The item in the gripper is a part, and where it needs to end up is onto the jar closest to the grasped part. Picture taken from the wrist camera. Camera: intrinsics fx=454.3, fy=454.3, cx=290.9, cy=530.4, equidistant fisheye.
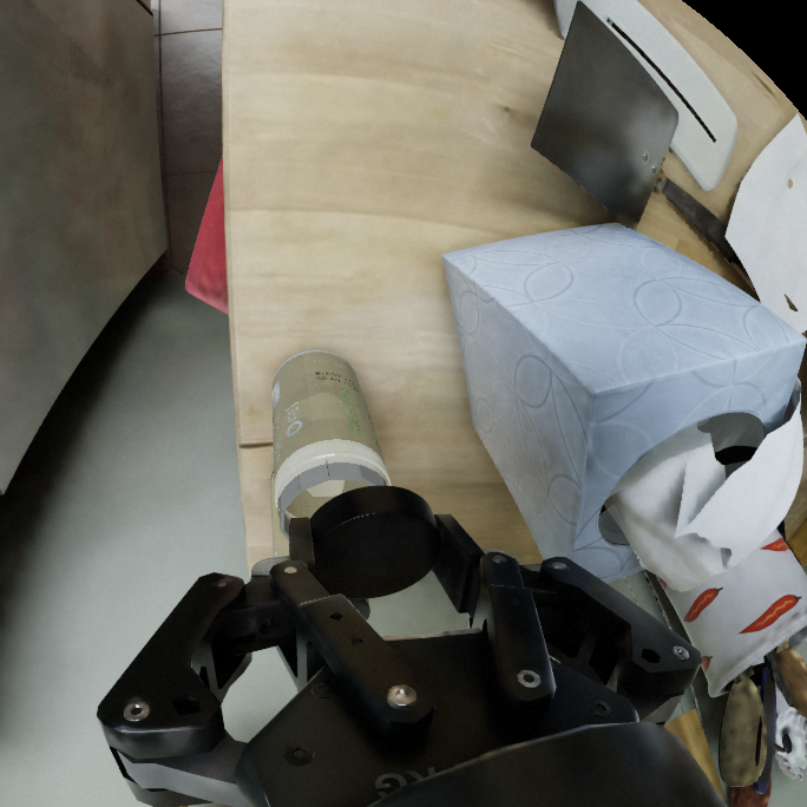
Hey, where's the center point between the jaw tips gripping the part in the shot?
[369, 536]
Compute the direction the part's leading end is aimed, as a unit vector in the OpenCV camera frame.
[-0.06, -0.73, 0.68]
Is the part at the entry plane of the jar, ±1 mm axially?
No
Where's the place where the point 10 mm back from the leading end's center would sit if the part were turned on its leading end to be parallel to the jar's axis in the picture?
[374, 554]
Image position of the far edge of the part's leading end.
[375, 573]
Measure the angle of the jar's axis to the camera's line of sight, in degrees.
48
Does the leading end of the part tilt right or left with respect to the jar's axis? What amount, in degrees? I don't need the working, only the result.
1° left
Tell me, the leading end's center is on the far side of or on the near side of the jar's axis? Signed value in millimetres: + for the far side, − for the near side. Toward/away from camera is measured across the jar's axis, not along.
+5
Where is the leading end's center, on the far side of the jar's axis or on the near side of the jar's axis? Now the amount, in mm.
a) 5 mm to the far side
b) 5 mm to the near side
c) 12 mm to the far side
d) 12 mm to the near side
a
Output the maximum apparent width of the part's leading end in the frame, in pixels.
133
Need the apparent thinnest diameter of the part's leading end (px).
86
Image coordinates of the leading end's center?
[369, 534]
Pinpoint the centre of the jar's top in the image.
[337, 519]
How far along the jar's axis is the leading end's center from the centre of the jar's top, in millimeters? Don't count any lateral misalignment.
6 mm
